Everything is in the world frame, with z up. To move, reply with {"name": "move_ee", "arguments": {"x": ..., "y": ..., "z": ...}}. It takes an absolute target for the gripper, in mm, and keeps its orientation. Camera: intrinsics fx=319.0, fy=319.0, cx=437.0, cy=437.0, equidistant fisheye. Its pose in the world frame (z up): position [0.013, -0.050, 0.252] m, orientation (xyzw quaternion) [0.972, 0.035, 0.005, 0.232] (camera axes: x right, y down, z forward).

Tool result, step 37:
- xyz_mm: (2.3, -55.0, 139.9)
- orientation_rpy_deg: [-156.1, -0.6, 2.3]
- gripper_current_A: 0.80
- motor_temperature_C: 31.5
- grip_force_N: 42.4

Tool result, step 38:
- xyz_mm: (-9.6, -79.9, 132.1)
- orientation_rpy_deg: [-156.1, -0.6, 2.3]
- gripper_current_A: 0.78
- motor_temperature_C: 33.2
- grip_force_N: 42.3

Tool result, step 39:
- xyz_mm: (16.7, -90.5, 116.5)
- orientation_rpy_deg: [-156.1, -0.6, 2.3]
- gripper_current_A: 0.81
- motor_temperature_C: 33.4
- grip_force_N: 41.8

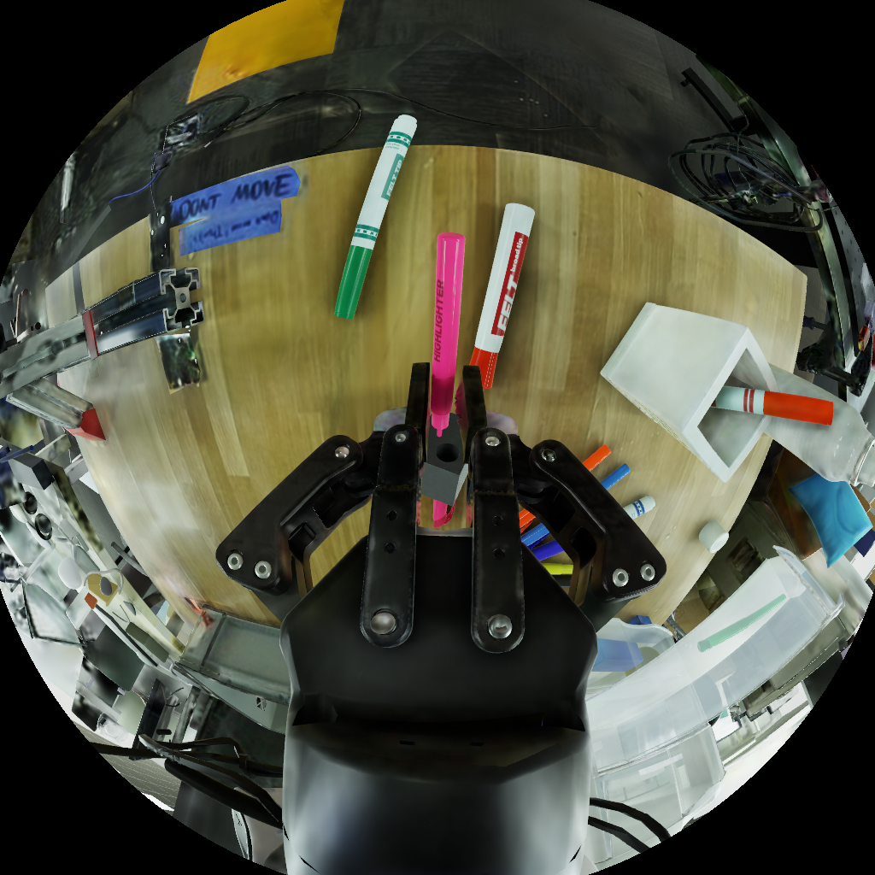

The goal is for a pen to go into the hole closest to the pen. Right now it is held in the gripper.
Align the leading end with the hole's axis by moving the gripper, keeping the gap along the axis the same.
{"name": "move_ee", "arguments": {"x": 21.9, "y": -91.3, "z": 118.3}}

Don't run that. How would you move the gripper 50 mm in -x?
{"name": "move_ee", "arguments": {"x": -33.3, "y": -90.5, "z": 116.5}}
